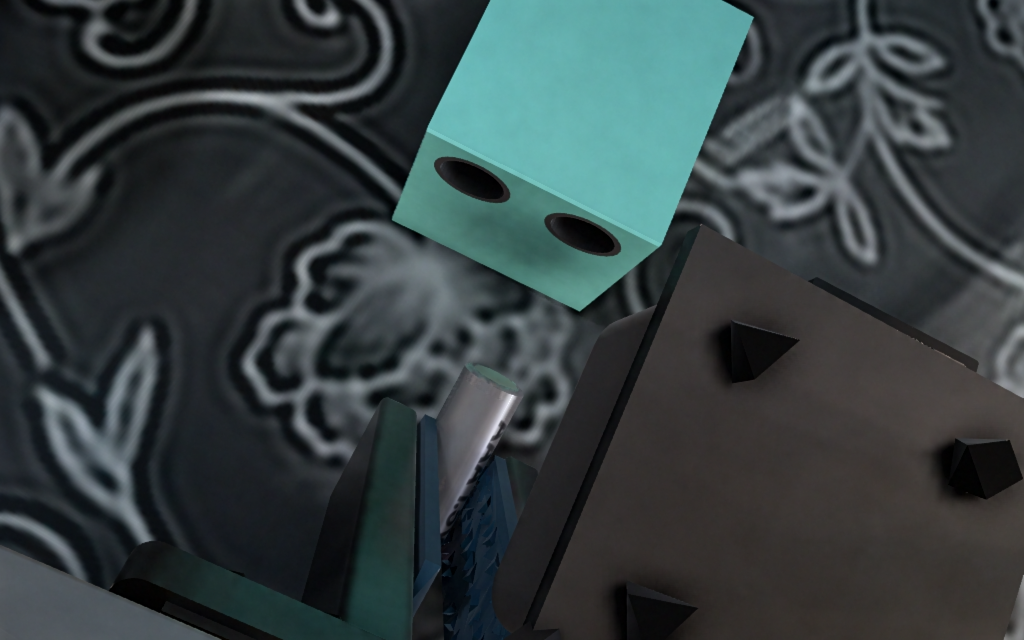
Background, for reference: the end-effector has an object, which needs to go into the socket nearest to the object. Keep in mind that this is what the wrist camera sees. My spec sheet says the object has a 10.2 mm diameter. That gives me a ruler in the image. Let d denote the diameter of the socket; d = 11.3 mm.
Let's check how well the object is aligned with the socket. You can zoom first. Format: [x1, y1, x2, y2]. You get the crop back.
[230, 40, 750, 560]
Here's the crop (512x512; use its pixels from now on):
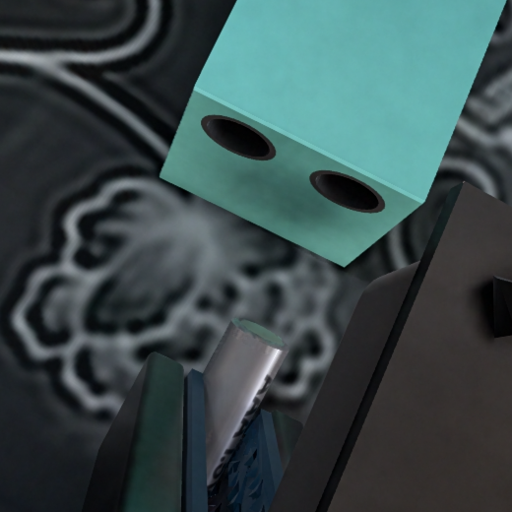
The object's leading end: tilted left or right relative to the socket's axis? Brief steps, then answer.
Leading end at (262, 330)
10 mm back along its center line: (232, 385)
If it were straight, that would be at (237, 388)
The difference has a component of 5.5 px left
At about 6.38 px/mm, that's 5.5 / 6.38 = 0.9 mm
Its back end leans asin(0.9 / 10) = 5° that way, so its leading end points right
So: Right
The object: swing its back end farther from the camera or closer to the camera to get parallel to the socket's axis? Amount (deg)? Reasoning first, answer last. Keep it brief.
If it were straight, the object would be seen about 76° from end-on
It's seen about 100° from end-on
Its back end leans 100 - 76 = 24° farther from the camera, so its leading end points closer to the camera
So: 24° closer
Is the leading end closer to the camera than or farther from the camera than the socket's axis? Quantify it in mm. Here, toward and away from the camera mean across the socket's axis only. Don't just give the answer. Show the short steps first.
Leading end at (262, 330), socket at (347, 192)
Gap along the axis ≈ 28.4 mm
Pushed straight in, it lands at (329, 178)
Its miss has a component of 6.0 px closer to the camera
Scale that way ≈ 2.33 px/mm
Offset = 6.0 / 2.33 = 2.6 mm
So: 2.6 mm closer
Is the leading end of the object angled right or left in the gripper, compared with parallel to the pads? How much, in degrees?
0°
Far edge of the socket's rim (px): (341, 203)
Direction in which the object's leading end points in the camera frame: [0.47, -0.87, -0.13]
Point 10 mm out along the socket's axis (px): (324, 243)
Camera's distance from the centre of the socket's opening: 18.5 cm
